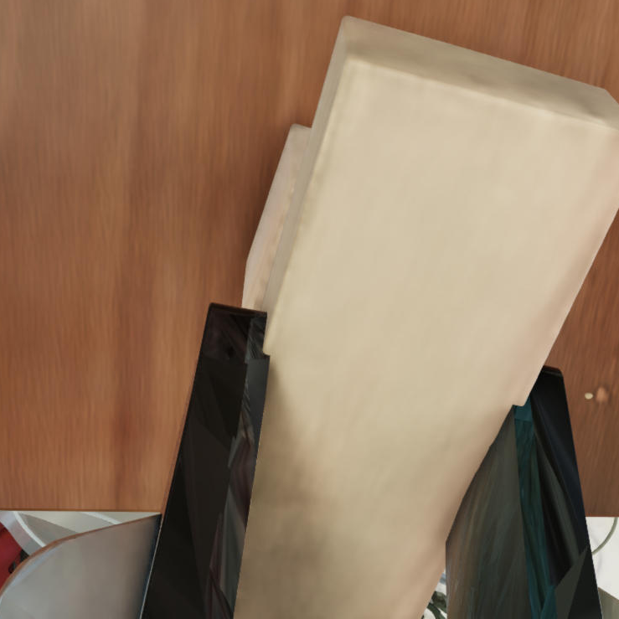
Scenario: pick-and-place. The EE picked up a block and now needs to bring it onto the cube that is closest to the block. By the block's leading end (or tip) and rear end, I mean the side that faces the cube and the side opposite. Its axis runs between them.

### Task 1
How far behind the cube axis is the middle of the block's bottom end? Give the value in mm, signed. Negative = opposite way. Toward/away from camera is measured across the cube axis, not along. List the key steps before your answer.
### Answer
Leading end at [359, 376], cube at [354, 298]
Gap along the axis ≈ 19.1 mm
Pushed straight on, it lands at [349, 300]
Its miss has a component of 1.9 px away from the viewer
Scale that way ≈ 5.84 px/mm
Offset = 1.9 / 5.84 = 0.3 mm
=> 0.3

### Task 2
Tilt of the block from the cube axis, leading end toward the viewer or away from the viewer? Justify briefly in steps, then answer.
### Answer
If it were straight, the block would be seen about 36° from end-on
It's seen about 40° from end-on
Its rear end leans 40 - 36 = 4° away from the viewer, so its leading end points toward the viewer
=> toward

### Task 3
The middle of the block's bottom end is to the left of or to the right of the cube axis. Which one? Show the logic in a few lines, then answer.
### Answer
Leading end at [359, 376], cube at [354, 298]
Gap along the axis ≈ 19.1 mm
Pushed straight on, it lands at [349, 300]
Its miss has a component of 4.3 px to the left
Scale that way ≈ 6.72 px/mm
Offset = 4.3 / 6.72 = 0.6 mm
=> left

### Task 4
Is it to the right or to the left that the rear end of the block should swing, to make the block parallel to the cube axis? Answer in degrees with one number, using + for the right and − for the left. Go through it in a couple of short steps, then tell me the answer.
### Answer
Leading end at [359, 376]
10 mm back along its center line: [363, 432]
If it were straight, that would be at [366, 427]
The difference has a component of 3.9 px to the left
At about 8.56 px/mm, that's 3.9 / 8.56 = 0.5 mm
Its rear end leans asin(0.5 / 10) = 3° that way, so its leading end points to the right
=> 3

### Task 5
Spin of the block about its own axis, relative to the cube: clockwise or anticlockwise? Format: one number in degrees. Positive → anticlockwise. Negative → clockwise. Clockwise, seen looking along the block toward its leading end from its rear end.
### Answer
4

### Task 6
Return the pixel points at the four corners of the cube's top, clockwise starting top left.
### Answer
[291, 184], [479, 239], [409, 398], [232, 355]
